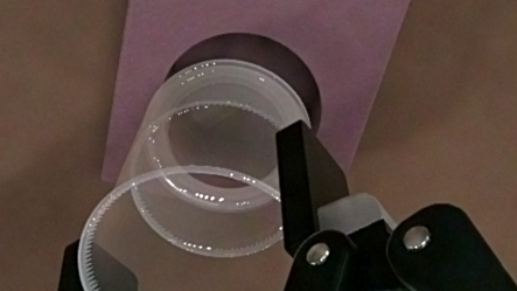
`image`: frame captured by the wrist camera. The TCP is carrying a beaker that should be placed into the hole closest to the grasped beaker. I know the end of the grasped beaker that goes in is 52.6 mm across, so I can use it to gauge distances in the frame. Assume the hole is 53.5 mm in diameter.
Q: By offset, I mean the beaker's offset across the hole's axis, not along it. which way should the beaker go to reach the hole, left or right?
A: right

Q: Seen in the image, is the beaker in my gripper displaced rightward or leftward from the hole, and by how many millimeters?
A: Leftward, 2.3 mm

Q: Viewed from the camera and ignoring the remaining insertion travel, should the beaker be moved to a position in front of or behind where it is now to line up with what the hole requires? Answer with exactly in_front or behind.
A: in_front

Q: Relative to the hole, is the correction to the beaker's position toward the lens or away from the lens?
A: Toward the lens
